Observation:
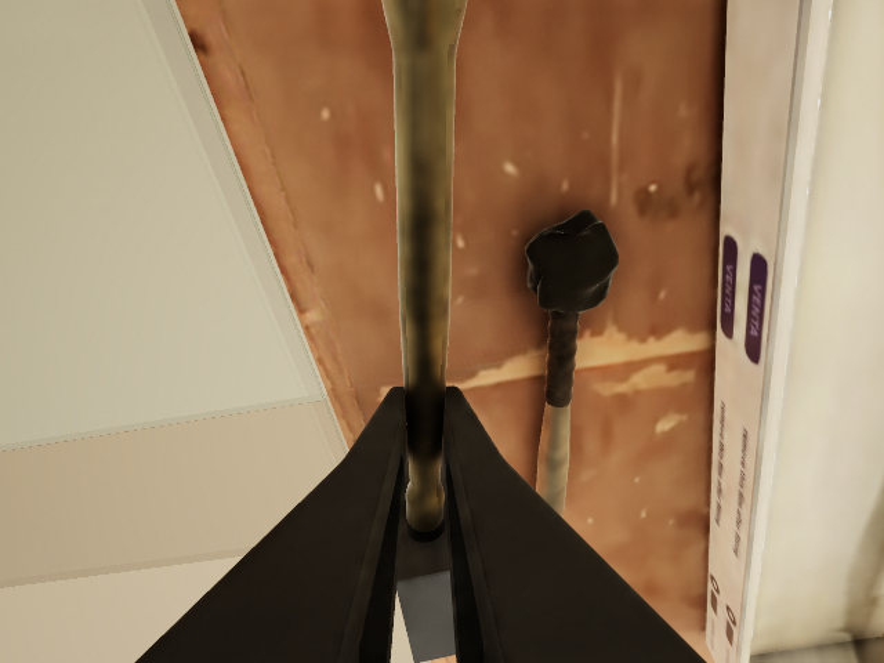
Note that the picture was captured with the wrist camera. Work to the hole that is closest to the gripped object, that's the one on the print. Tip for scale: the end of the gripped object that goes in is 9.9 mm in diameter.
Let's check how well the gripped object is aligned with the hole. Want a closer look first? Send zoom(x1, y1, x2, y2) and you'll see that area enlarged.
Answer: zoom(380, 410, 560, 590)
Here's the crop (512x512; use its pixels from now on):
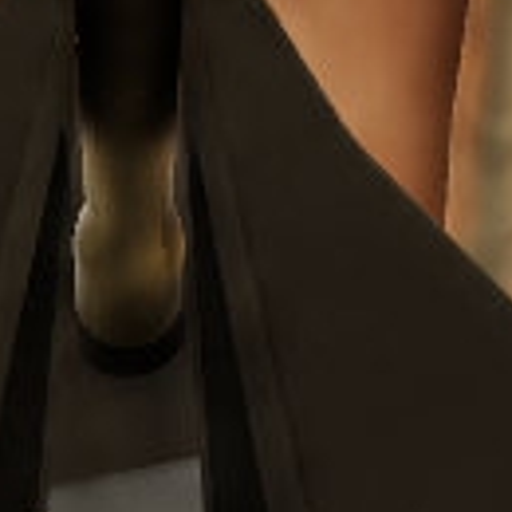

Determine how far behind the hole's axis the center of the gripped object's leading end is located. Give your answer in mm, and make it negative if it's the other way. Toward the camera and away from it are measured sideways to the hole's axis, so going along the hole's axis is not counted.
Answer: 0

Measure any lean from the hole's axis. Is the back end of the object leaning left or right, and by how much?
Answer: Right, 6°

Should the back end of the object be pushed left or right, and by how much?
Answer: Left, 6°

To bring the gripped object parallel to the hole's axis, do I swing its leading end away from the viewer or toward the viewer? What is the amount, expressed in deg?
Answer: Toward, 4°

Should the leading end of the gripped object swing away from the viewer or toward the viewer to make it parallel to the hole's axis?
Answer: Toward
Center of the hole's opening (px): (131, 326)
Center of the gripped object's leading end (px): (128, 304)
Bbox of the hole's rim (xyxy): [73, 278, 188, 377]
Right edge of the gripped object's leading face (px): (180, 296)
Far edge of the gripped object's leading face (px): (121, 260)
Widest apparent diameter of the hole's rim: 117 px
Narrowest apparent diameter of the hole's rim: 97 px
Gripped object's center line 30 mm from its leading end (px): (128, 76)
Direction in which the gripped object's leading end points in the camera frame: [-0.02, 0.84, 0.54]
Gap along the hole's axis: 3 mm
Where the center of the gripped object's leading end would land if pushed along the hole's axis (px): (131, 322)
